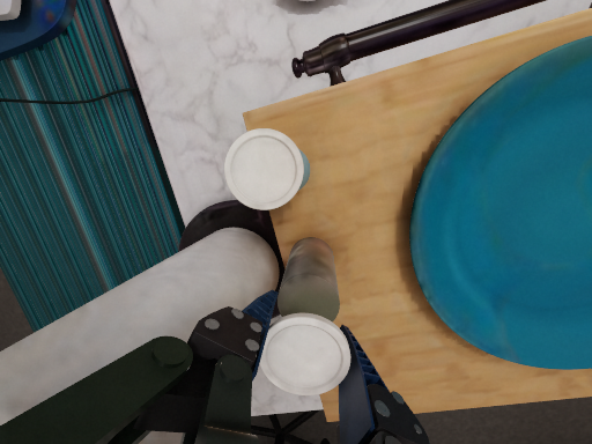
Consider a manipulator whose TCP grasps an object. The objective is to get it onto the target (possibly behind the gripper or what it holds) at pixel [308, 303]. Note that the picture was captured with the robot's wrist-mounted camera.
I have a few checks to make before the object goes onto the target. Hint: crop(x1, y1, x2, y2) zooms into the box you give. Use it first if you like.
crop(210, 220, 390, 400)
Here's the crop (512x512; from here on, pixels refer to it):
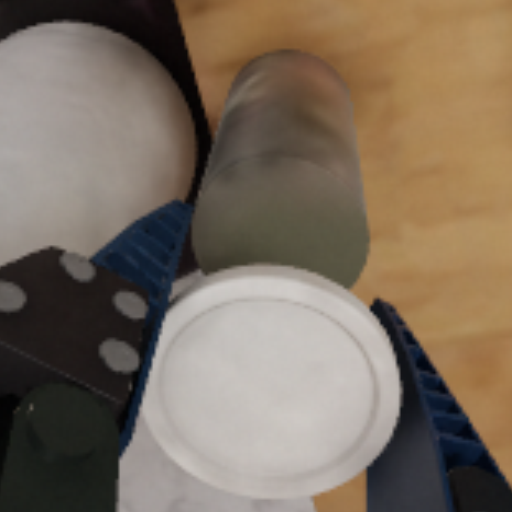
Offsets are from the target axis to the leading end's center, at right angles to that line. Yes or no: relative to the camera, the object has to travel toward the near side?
Yes
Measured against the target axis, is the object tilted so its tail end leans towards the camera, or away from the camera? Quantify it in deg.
0°
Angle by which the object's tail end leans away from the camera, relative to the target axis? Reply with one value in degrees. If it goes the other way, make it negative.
0
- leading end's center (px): (268, 372)
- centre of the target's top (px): (279, 239)
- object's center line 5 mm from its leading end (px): (266, 395)
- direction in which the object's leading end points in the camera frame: [0.09, -0.22, 0.97]
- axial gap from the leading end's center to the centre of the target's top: 35.0 mm
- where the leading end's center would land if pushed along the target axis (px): (279, 254)
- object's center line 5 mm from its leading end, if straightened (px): (266, 395)
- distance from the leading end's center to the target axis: 3.6 mm
